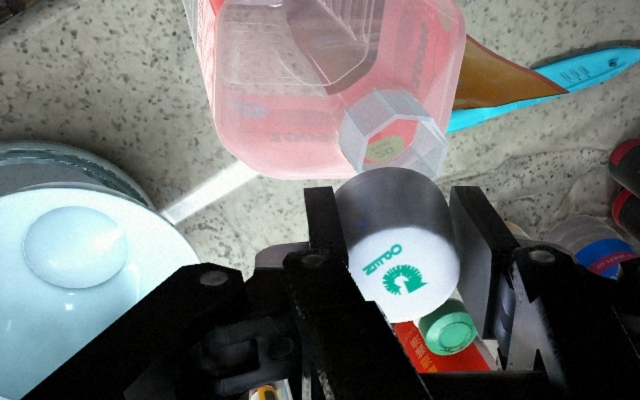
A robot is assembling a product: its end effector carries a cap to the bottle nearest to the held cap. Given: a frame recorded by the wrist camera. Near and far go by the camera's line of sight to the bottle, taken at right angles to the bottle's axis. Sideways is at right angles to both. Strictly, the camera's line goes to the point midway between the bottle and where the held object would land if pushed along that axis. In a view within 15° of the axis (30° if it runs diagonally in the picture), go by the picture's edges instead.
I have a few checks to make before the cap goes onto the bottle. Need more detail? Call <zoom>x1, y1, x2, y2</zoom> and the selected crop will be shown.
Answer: <zoom>280, 80, 550, 350</zoom>
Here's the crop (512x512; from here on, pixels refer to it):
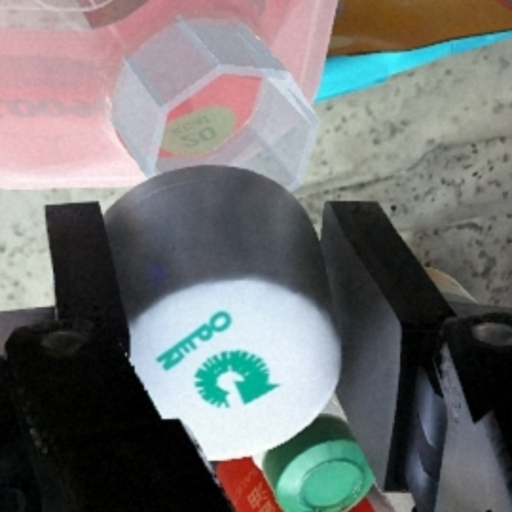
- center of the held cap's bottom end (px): (200, 267)
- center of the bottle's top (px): (232, 148)
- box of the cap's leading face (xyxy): [81, 164, 318, 360]
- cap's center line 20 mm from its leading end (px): (221, 356)
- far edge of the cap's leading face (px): (255, 345)
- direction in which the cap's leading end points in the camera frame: [-0.05, -0.53, 0.85]
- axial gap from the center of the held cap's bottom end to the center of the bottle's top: 16.4 mm
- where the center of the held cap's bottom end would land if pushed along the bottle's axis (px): (165, 210)
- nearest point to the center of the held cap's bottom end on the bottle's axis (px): (273, 200)

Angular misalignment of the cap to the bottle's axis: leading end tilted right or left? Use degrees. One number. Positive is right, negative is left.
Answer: +10.1

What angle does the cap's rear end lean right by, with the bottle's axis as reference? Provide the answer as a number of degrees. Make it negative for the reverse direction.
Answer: -10.1

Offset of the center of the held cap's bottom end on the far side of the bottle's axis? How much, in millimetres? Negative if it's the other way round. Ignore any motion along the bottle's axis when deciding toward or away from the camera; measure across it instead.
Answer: +2.3

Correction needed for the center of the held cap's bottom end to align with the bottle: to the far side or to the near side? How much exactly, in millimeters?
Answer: near side, 2.3 mm
